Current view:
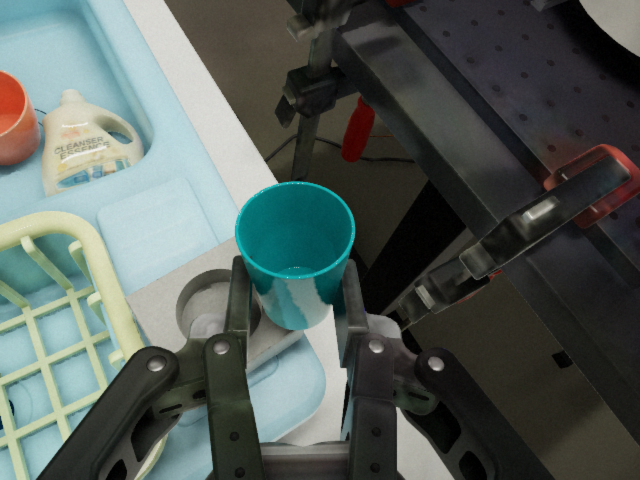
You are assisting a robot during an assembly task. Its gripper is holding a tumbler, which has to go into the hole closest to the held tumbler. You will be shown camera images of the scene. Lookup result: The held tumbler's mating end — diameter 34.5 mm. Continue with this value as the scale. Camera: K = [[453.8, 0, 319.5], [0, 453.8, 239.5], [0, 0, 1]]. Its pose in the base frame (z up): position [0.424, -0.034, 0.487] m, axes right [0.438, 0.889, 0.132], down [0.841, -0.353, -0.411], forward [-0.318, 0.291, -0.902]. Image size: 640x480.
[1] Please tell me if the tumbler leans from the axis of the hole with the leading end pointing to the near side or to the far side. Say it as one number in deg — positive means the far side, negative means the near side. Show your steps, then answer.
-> Leading end at (297, 298)
50 mm back along its center line: (295, 231)
If it were straight, that would be at (311, 254)
The difference has a component of 23.4 px to the far side
At about 2.68 px/mm, that's 23.4 / 2.68 = 8.7 mm
Its back end leans asin(8.7 / 50) = 10° that way, so its leading end points to the near side
So: -10
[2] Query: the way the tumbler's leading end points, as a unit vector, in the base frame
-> [0.20, 0.02, -0.98]
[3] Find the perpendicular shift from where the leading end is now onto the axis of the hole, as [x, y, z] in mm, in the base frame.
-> [-10.8, -32.0, 0.0]
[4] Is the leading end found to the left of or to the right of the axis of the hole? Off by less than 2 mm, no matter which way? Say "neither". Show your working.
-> Leading end at (297, 298), hole at (219, 308)
Gap along the axis ≈ 5.1 mm
Pushed straight in, it lands at (296, 301)
Its miss has a component of 77.1 px right
Scale that way ≈ 2.3 px/mm
Offset = 77.1 / 2.3 = 33.5 mm
So: Right
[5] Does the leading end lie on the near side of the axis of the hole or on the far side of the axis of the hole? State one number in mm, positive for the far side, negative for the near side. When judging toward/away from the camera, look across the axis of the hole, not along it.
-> 3.9
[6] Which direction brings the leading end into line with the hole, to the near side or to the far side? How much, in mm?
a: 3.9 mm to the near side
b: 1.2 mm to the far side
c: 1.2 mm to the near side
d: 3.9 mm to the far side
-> a
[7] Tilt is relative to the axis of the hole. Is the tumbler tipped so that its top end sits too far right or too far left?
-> left
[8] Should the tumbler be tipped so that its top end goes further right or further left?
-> right
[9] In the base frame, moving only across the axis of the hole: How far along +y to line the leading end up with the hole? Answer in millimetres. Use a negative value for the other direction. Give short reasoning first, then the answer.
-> Move right ≈ -33.6 mm, along [0.43, 0.91, 0.00]
Move to the far side ≈ -3.9 mm, along [-0.91, 0.43, 0.00]
y: -33.6 × 0.91 + -3.9 × 0.43 = -32.3 mm
So: -32.3
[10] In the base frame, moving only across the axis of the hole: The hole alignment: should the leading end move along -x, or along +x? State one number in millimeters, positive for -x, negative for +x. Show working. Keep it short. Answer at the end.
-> Move right ≈ -33.6 mm, along [0.43, 0.91, 0.00]
Move to the far side ≈ -3.9 mm, along [-0.91, 0.43, 0.00]
x: -33.6 × 0.43 + -3.9 × -0.91 = -10.9 mm
So: 10.9
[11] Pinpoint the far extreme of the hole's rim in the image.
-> (222, 268)
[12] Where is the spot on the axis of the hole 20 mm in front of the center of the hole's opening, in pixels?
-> (216, 294)
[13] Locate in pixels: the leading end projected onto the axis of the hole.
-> (218, 305)
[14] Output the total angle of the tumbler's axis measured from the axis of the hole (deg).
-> 12
